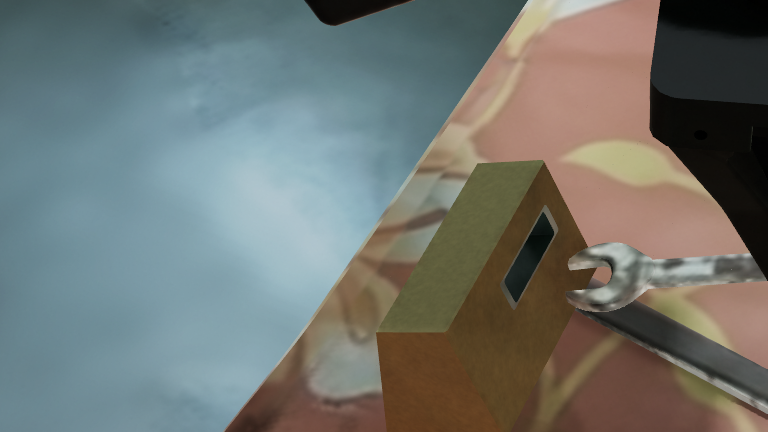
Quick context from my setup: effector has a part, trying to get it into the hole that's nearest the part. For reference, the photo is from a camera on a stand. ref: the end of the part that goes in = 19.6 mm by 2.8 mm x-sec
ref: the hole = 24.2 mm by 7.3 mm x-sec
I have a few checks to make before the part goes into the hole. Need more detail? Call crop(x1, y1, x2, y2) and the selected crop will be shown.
crop(338, 2, 768, 432)
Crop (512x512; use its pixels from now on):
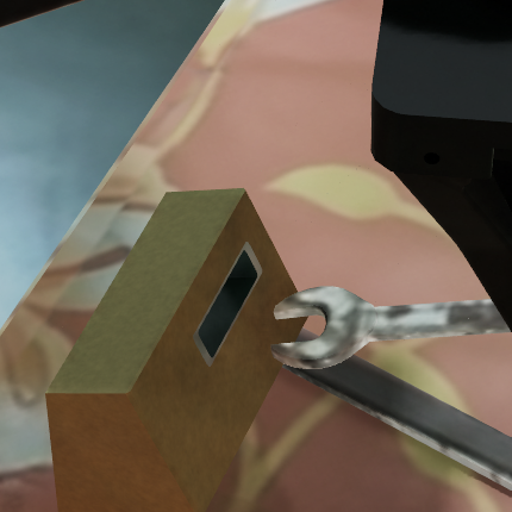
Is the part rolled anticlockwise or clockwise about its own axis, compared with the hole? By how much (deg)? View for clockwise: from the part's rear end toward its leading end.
Anticlockwise, 7°
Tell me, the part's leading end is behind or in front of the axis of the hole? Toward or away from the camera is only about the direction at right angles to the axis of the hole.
Behind
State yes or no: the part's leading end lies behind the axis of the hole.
Yes
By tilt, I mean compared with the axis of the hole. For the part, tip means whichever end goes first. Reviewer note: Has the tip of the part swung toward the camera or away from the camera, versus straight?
The tip has swung 17° toward the camera.
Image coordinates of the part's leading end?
(272, 330)
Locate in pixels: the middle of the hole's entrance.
(228, 303)
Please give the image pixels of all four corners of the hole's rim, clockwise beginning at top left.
(244, 248), (258, 275), (212, 359), (197, 332)
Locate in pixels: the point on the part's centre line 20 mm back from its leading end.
(370, 324)
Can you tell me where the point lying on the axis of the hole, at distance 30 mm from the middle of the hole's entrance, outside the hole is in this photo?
(360, 300)
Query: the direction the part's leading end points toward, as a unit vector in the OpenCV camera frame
[-0.94, 0.07, 0.33]
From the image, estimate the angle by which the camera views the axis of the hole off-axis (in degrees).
57°
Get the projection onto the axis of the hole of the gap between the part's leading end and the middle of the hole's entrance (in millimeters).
4 mm
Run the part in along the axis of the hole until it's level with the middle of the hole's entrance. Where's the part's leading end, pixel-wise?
(254, 330)
